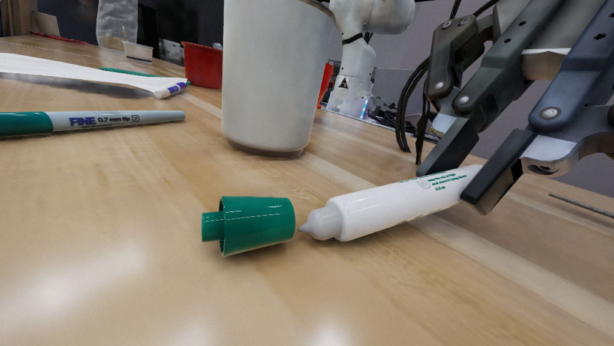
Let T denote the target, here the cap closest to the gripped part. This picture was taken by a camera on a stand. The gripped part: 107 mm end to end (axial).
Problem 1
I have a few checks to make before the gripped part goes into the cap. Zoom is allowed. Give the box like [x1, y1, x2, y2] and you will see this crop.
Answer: [270, 170, 400, 300]
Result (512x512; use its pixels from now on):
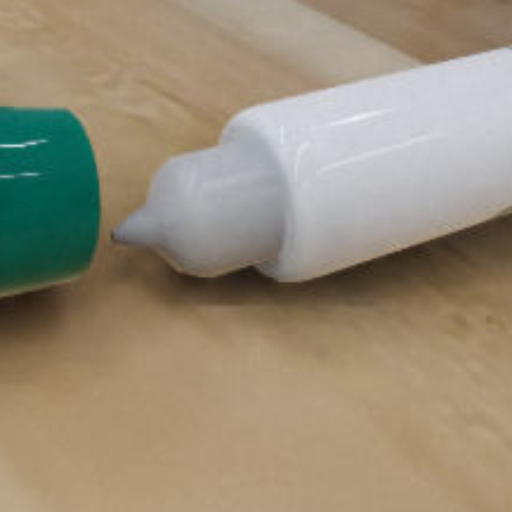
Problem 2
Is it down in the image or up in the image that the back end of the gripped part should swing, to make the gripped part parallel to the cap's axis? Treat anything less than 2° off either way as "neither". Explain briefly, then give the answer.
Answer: Leading end at [113, 237]
30 mm back along its center line: [374, 164]
If it were straight, that would be at [361, 203]
The difference has a component of 37.7 px up in the image
At about 9.59 px/mm, that's 37.7 / 9.59 = 3.9 mm
Its back end leans asin(3.9 / 30) = 7° that way, so its leading end points down in the image
Answer: down
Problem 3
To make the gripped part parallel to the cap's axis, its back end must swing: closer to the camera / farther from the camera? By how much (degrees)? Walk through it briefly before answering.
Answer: Leading end at [113, 237]
30 mm back along its center line: [374, 164]
If it were straight, that would be at [361, 203]
The difference has a component of 23.4 px closer to the camera
At about 6.28 px/mm, that's 23.4 / 6.28 = 3.7 mm
Its back end leans asin(3.7 / 30) = 7° that way, so its leading end points farther from the camera
Answer: farther, 7°
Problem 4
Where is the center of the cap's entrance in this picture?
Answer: [67, 191]
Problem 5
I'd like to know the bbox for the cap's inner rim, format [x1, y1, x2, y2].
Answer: [41, 115, 98, 270]
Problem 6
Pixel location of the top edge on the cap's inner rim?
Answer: [60, 115]
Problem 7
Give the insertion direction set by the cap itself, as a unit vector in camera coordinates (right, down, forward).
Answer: [-0.89, 0.00, -0.46]
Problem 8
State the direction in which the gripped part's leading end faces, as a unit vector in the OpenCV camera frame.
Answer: [-0.91, 0.16, -0.38]
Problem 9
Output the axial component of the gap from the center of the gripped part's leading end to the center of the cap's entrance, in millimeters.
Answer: 4.5 mm
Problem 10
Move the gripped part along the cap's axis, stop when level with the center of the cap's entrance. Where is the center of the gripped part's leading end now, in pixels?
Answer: [67, 244]
